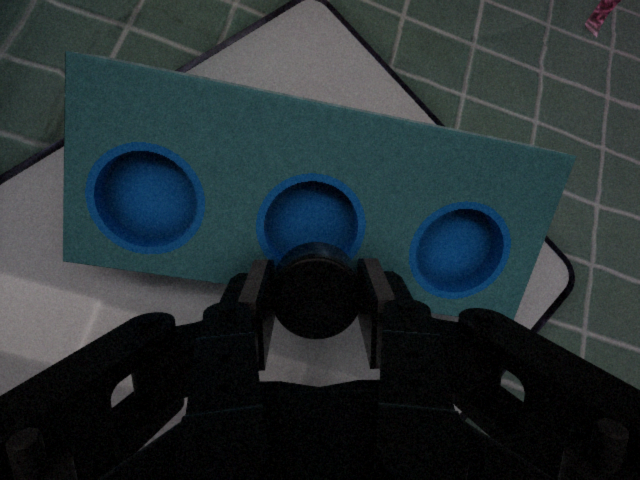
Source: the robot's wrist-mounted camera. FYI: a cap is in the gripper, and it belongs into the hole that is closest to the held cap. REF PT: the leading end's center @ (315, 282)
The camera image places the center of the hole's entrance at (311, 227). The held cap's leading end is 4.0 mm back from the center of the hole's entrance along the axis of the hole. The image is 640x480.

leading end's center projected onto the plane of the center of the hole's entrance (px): (315, 277)
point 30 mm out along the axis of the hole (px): (318, 259)
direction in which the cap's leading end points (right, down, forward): [-0.03, -0.25, 0.97]
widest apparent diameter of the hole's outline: 94 px
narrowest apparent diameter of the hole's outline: 89 px
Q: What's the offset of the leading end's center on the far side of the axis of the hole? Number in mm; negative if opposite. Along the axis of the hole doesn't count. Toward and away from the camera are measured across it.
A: +19.5
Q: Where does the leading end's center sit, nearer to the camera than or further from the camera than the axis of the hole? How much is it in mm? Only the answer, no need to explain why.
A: 19.5 mm further
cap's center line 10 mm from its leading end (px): (316, 292)
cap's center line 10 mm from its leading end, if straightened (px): (318, 294)
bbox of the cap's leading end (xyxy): [273, 241, 357, 320]
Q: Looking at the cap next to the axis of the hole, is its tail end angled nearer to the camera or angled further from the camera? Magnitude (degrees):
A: 6 deg nearer
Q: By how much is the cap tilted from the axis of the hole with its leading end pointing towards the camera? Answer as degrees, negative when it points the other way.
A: -6
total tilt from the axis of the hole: 6 deg
